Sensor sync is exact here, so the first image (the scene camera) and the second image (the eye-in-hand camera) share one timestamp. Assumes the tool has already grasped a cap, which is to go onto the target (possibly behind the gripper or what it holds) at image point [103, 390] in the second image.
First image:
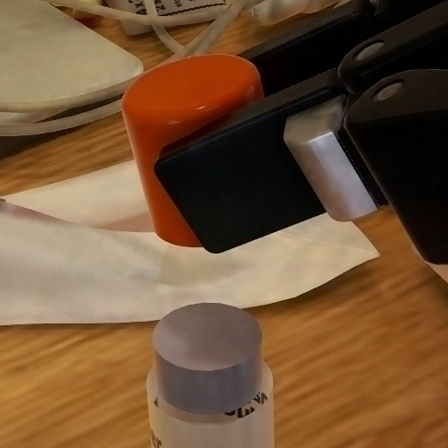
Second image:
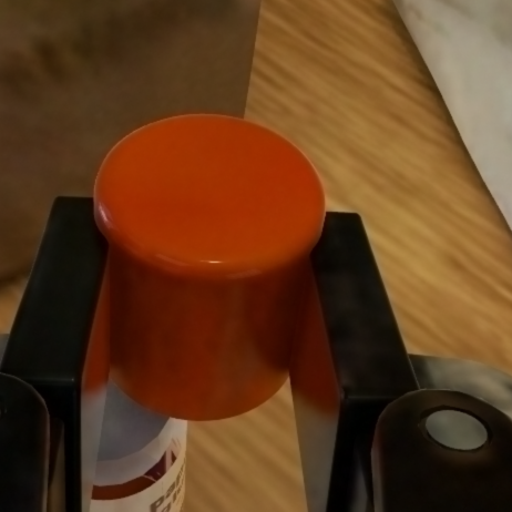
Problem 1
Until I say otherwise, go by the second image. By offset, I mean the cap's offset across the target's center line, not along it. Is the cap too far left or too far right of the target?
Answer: right

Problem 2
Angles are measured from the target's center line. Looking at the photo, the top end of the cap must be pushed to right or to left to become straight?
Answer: left

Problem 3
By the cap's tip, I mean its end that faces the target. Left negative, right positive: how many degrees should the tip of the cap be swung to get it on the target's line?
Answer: 2°

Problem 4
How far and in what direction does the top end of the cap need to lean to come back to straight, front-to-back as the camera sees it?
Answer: 10° toward the camera

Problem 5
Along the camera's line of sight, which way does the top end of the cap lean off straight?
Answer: Away from the camera

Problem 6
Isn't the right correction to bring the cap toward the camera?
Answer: No
